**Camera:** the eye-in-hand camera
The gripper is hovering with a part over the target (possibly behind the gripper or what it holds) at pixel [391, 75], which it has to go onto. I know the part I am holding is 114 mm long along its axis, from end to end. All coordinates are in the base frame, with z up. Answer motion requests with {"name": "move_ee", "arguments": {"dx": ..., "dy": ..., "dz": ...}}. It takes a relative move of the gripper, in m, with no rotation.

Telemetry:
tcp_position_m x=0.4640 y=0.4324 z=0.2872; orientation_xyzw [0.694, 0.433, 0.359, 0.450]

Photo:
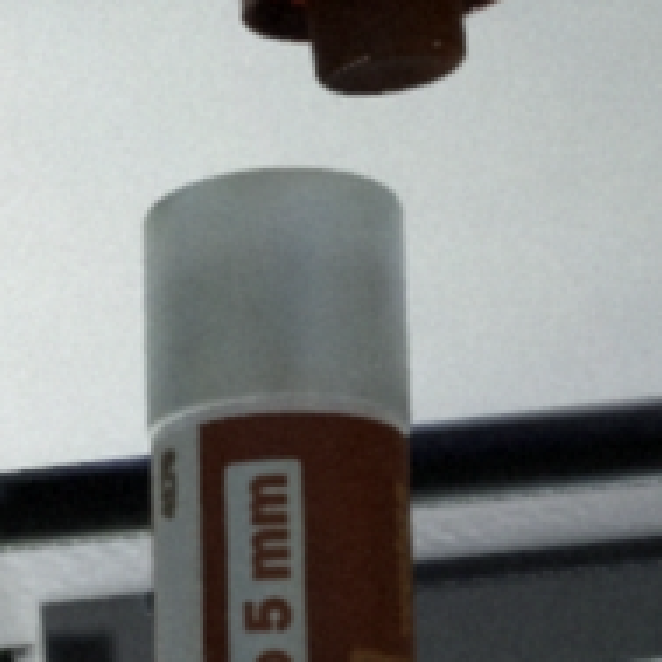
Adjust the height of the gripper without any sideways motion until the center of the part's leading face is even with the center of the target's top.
{"name": "move_ee", "arguments": {"dx": 0.0000, "dy": 0.0000, "dz": -0.0074}}
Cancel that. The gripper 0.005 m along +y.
{"name": "move_ee", "arguments": {"dx": 0.0000, "dy": 0.0050, "dz": 0.0000}}
